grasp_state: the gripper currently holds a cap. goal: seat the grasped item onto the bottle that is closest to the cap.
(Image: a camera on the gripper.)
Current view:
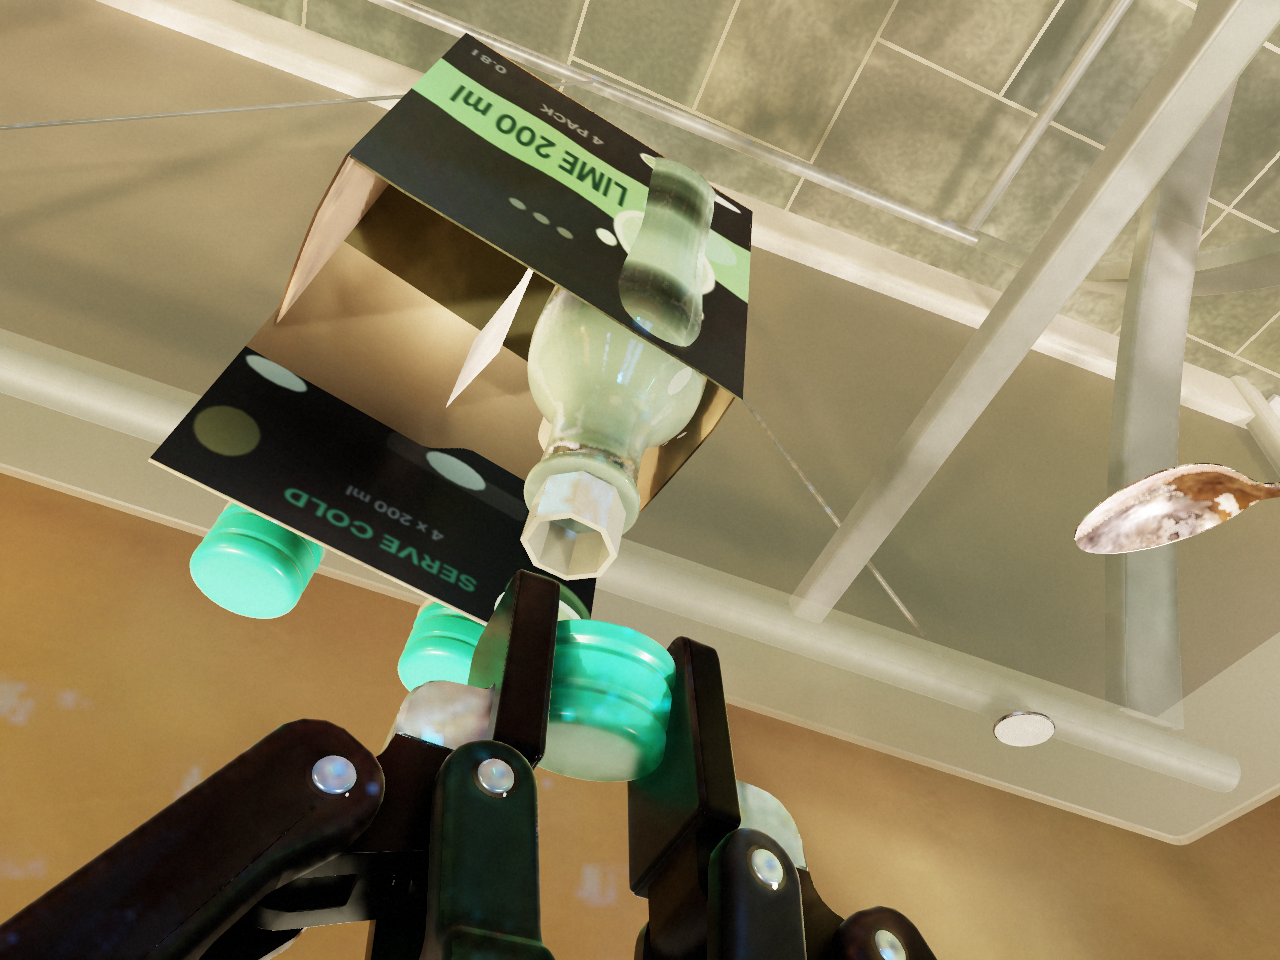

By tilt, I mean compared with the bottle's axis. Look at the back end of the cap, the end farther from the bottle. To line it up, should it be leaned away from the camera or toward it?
Toward it
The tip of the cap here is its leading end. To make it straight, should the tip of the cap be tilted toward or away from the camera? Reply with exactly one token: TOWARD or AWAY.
AWAY
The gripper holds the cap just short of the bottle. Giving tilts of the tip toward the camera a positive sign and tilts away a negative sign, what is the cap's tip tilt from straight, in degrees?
+9°
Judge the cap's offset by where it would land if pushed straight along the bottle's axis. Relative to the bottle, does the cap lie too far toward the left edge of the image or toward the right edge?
It lies too far toward the right edge.
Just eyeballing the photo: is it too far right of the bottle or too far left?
It's too far right.
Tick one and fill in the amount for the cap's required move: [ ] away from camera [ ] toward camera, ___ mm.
Away from camera, 14.3 mm
